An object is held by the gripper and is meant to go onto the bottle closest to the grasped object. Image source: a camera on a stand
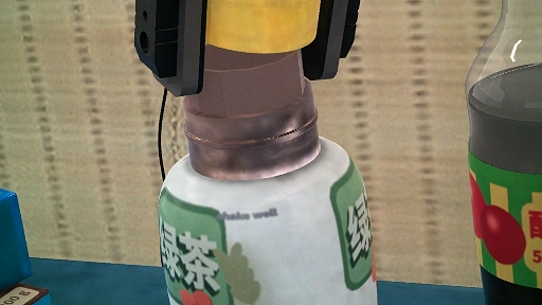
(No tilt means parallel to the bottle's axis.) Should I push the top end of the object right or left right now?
Left
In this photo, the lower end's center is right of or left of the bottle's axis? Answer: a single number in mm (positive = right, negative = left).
3
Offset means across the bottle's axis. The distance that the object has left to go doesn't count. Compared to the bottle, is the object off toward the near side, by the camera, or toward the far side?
Toward the far side, 2 mm.
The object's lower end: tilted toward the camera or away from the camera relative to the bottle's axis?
away
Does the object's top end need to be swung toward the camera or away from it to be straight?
The top end needs to be swung away from the camera.
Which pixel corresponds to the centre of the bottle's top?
(242, 52)
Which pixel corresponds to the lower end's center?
(247, 25)
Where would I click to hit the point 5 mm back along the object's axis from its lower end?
(249, 10)
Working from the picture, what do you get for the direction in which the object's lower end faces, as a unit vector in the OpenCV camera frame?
[-0.12, 0.88, 0.46]
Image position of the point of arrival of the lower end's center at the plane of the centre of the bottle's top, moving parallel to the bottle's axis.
(250, 49)
